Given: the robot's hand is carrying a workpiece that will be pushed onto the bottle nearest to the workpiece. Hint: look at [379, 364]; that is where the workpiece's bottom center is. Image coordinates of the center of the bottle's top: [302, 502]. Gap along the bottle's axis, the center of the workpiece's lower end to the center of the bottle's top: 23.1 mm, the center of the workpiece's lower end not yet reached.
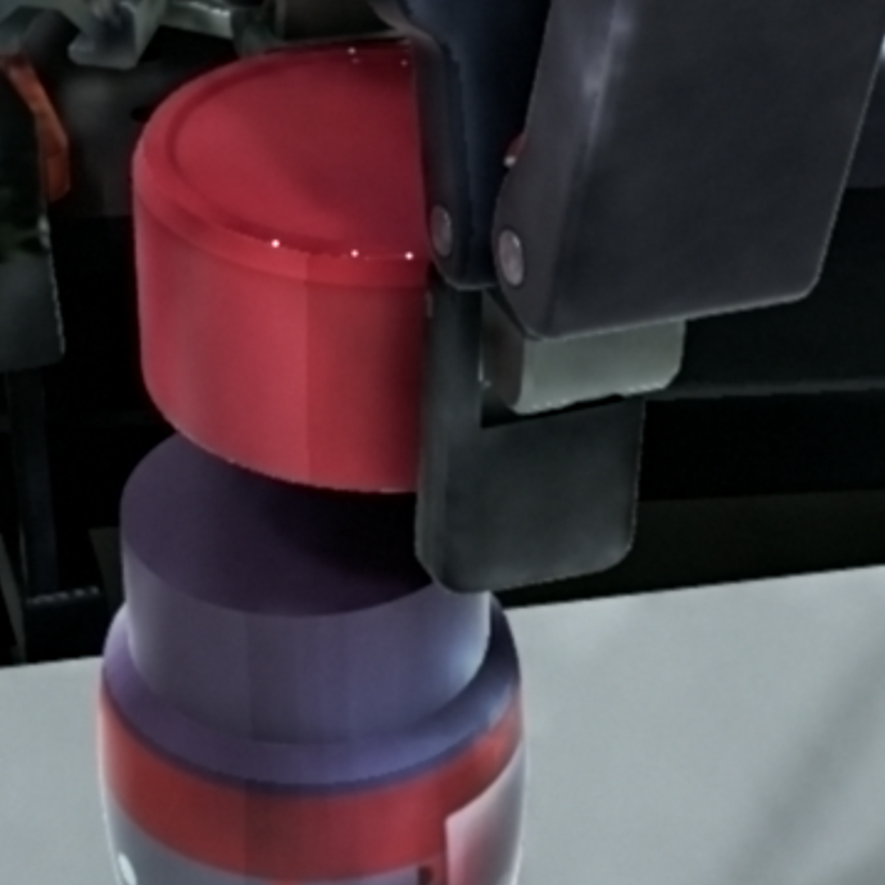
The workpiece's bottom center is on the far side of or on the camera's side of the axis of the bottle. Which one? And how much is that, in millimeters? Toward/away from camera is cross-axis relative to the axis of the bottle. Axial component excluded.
6.4 mm to the camera's side
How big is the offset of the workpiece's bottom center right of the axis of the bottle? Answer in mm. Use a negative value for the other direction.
8.9
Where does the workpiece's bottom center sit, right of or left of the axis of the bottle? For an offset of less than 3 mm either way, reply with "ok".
right
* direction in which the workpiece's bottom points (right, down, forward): [0.03, 0.88, 0.47]
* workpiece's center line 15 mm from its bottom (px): [380, 243]
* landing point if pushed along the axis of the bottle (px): [383, 534]
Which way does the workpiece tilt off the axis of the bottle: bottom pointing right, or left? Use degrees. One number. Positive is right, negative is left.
-1
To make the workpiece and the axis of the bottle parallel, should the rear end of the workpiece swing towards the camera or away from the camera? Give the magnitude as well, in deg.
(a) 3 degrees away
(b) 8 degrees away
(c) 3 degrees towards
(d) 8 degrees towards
c
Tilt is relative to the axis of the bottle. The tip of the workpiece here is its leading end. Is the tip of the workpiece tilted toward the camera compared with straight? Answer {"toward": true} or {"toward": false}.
{"toward": true}
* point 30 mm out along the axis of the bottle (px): [295, 281]
